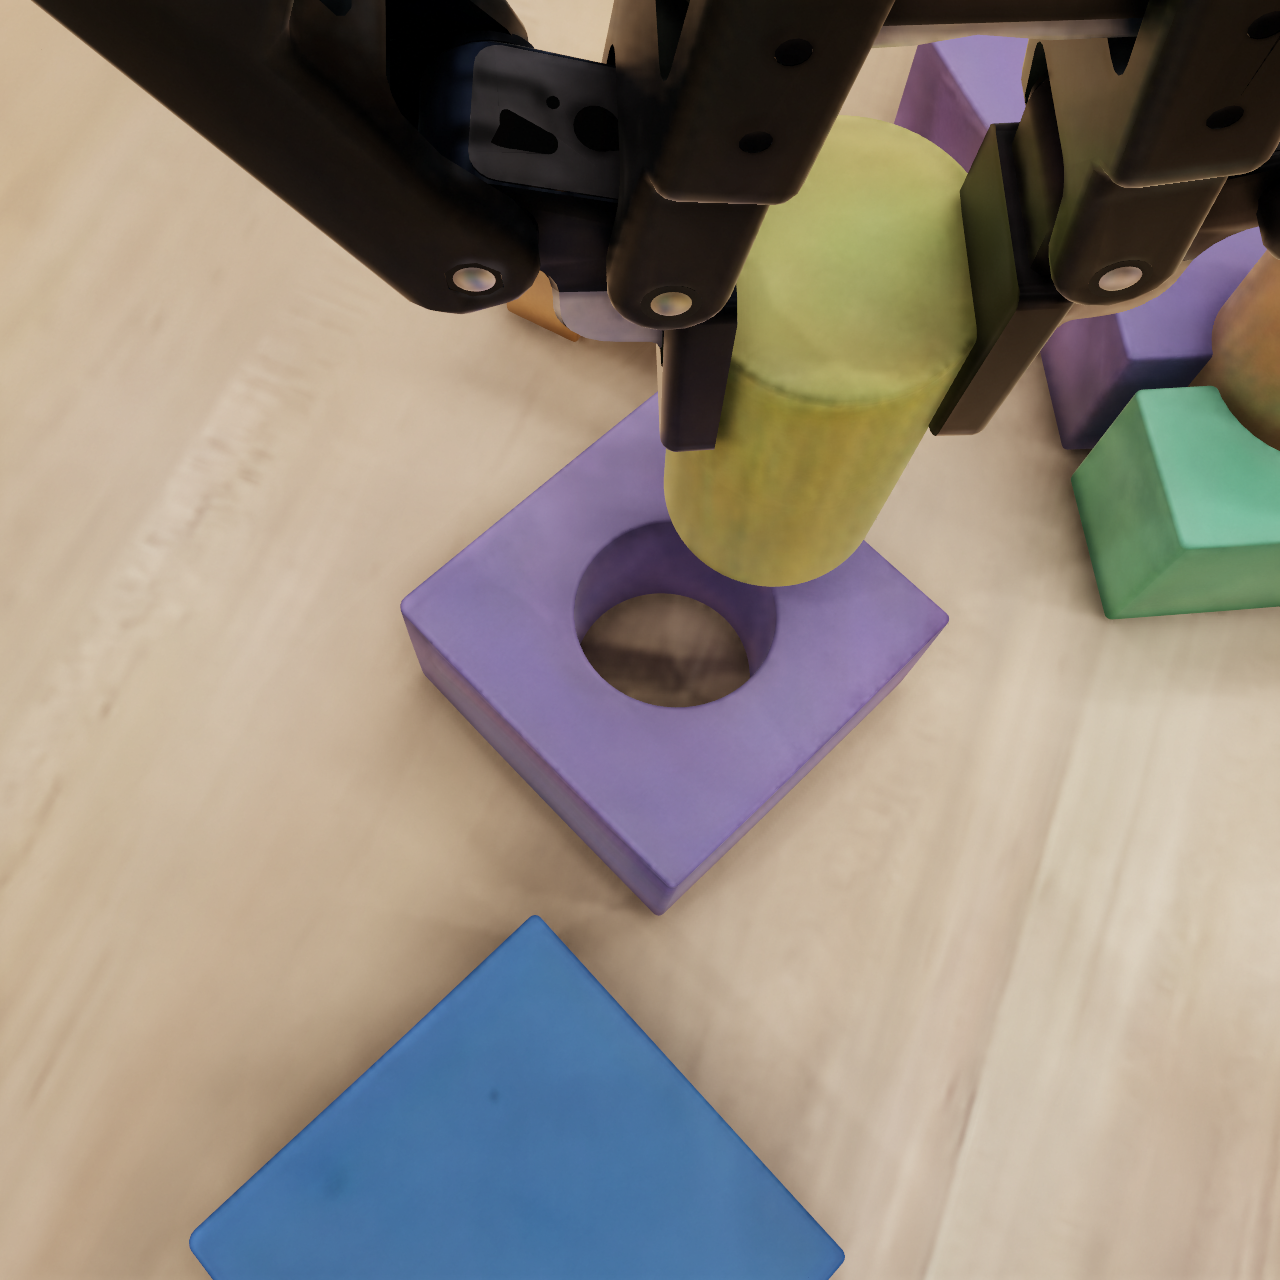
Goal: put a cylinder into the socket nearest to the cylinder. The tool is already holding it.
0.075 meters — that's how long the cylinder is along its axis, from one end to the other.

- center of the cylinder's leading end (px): (770,484)
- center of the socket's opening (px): (675,610)
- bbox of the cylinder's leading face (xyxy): [664, 386, 878, 587]
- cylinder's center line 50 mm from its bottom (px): (811,354)
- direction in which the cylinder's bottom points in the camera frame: [-0.01, 0.23, 0.97]
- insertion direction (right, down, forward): [-0.05, 0.36, 0.93]
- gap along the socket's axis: 23.4 mm
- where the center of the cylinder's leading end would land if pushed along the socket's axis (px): (753,542)
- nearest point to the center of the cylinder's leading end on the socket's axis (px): (685,558)
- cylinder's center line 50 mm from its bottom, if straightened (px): (823,311)

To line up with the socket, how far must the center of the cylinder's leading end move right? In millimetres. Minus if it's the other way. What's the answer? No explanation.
-11.3

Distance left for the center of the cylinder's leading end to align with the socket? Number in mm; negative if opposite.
11.3

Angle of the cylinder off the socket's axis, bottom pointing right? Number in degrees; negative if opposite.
0

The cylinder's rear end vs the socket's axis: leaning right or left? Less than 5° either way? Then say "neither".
neither

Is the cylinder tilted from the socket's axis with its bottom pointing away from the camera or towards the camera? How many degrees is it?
away, 8°

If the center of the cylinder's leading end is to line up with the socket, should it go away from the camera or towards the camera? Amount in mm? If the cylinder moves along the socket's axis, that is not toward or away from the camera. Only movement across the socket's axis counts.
towards, 18.1 mm
